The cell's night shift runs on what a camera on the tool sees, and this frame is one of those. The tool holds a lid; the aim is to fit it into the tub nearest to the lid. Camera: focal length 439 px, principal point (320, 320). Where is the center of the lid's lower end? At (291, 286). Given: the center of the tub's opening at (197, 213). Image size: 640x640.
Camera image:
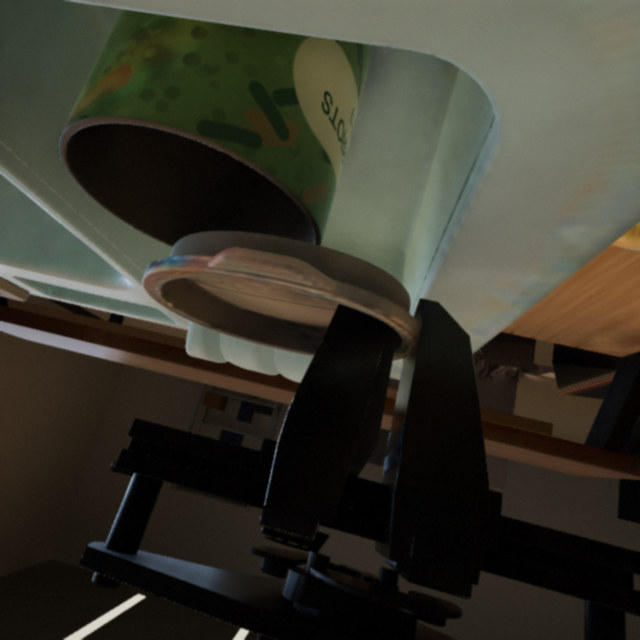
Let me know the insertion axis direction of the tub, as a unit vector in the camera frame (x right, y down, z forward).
[0.24, -0.93, 0.27]
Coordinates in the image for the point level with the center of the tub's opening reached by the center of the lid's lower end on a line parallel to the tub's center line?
(303, 244)
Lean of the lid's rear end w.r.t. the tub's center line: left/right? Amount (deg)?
2.1° right
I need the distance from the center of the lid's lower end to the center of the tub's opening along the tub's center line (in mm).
11.4
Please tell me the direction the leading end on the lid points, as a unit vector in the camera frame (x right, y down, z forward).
[0.21, -0.94, 0.26]
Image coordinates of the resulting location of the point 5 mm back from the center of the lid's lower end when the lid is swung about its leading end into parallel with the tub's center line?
(286, 305)
